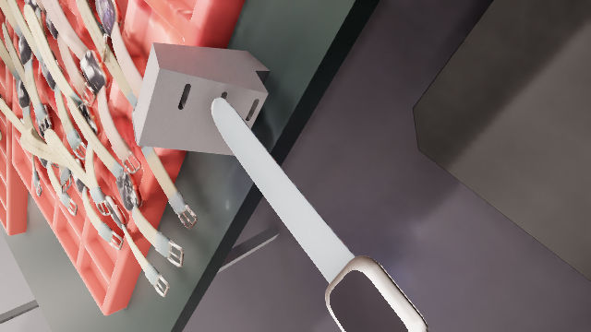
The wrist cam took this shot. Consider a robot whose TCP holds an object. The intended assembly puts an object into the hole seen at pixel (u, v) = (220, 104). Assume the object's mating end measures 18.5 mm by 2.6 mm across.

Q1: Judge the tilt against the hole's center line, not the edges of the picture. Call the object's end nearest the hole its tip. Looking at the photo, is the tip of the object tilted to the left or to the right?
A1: To the left.
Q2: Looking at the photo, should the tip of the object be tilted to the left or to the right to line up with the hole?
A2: To the right.
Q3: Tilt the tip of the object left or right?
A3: Right
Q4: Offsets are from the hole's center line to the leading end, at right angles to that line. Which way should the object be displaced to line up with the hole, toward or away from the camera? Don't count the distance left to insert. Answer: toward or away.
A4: away
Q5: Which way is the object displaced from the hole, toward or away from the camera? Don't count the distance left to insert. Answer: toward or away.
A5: toward
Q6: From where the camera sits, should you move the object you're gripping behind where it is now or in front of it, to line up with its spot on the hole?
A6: Behind
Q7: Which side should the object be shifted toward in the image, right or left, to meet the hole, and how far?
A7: Right, 3.8 mm
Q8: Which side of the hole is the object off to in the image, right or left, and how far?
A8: Left, 3.8 mm
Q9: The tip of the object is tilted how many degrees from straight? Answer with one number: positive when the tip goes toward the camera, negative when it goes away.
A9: +5°
